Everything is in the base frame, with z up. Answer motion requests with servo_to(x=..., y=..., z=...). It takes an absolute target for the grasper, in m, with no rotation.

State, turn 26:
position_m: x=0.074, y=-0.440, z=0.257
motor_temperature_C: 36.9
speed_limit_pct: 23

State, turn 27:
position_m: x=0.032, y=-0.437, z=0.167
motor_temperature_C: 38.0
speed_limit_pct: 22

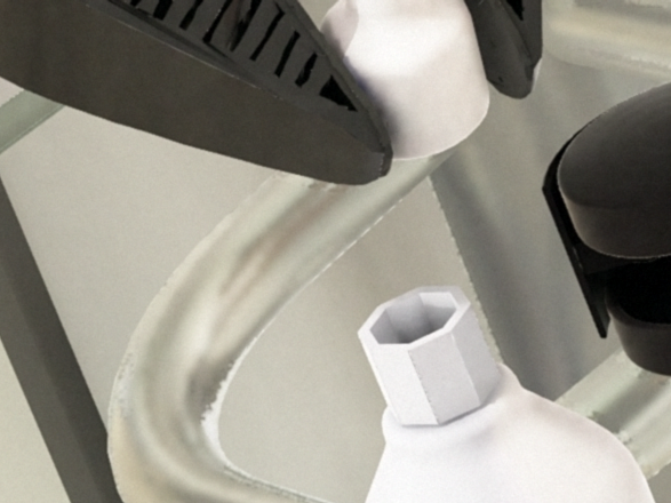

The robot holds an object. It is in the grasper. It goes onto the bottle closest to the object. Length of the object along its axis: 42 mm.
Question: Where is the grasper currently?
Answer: x=0.032, y=-0.437, z=0.167

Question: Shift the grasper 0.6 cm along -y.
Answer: servo_to(x=0.032, y=-0.443, z=0.167)

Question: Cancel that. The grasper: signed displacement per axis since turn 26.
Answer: x=-0.042, y=0.003, z=-0.090

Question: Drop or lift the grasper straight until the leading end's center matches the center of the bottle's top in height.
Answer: servo_to(x=0.032, y=-0.437, z=0.143)
